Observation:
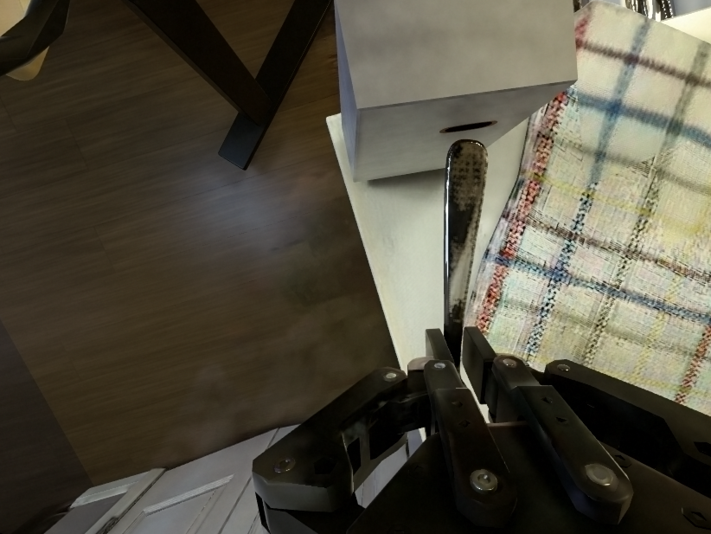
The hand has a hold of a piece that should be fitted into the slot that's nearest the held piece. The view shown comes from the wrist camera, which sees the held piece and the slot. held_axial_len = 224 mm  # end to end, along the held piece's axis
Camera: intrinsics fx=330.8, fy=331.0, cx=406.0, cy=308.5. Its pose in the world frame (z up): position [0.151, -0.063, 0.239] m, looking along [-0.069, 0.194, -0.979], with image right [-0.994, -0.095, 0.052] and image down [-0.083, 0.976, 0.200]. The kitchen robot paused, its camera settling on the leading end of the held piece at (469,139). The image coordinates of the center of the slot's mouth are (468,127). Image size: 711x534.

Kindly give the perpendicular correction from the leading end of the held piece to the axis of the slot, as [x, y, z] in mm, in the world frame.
[0.2, 0.1, 1.7]

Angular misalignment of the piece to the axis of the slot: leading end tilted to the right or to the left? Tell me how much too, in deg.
13° right

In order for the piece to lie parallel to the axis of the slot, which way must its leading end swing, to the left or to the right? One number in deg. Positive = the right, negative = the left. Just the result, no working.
-13

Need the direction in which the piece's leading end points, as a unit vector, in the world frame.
[0.05, -1.00, 0.06]

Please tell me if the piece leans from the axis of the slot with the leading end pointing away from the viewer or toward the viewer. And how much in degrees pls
0°

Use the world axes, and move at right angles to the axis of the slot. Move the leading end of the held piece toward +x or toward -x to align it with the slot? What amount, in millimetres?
0.2 mm +x

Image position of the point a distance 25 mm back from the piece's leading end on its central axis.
(464,199)

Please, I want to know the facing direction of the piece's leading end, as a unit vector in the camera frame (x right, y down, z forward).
[0.05, -0.96, -0.26]

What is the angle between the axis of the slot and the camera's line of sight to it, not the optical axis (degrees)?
76

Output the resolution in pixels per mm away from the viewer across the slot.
0.7

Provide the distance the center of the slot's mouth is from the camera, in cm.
16.3 cm

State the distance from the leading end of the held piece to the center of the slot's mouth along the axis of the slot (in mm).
4.4

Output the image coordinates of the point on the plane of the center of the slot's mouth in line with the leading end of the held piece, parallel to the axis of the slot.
(467,128)
